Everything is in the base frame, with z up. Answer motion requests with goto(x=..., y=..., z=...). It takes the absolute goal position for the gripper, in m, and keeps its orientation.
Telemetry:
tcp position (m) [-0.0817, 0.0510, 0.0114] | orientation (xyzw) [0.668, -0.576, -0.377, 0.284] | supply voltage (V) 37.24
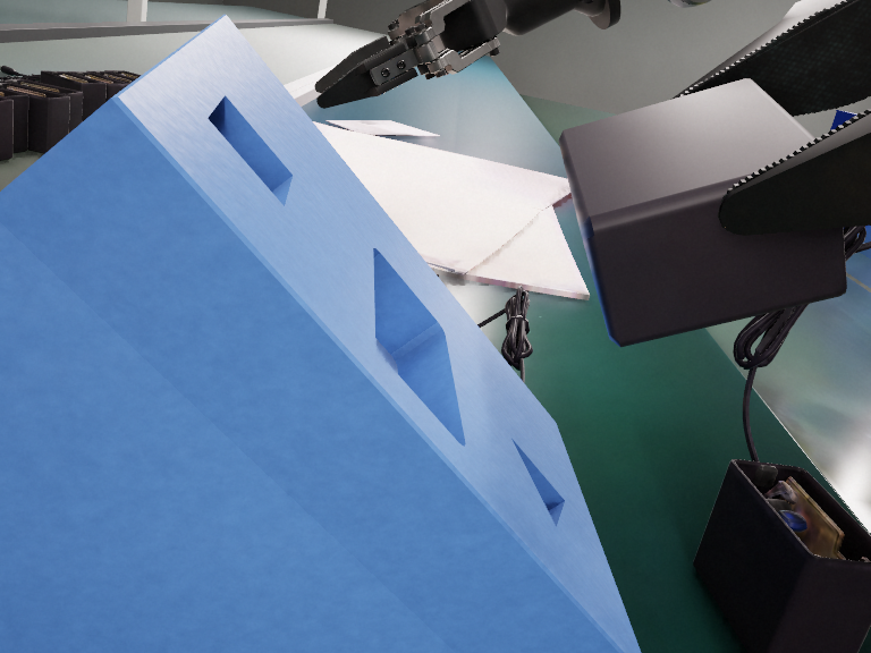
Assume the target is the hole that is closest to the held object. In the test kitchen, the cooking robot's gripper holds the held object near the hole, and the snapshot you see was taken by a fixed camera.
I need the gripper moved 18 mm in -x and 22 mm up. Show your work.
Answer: Now at [-0.0817, 0.0510, 0.0114]
Move by [-0.0180, 0.0000, 0.0220]
x: -0.0817 - 0.0180 = -0.0997
y: 0.0510 + 0.0000 = 0.0510
z: 0.0114 + 0.0220 = 0.0334
Answer: goto(x=-0.0997, y=0.0510, z=0.0334)
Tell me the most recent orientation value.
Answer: [0.668, -0.576, -0.377, 0.284]
